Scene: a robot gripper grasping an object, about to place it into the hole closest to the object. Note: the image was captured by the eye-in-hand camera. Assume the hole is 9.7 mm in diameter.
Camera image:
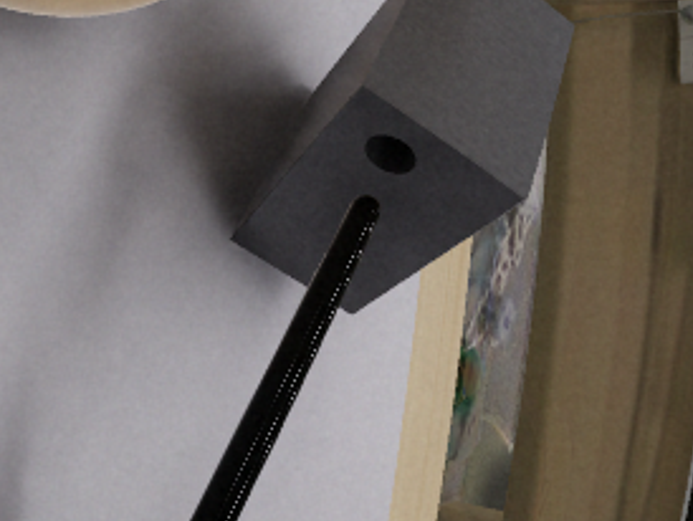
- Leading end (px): (371, 197)
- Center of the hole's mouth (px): (390, 154)
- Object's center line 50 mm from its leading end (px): (250, 447)
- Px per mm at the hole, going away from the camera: 3.6
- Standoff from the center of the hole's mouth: 5.9 mm
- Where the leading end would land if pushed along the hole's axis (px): (381, 174)
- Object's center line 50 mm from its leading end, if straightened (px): (259, 440)
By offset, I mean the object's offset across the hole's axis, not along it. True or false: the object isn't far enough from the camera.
False
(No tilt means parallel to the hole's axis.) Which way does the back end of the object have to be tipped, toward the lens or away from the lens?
Toward the lens
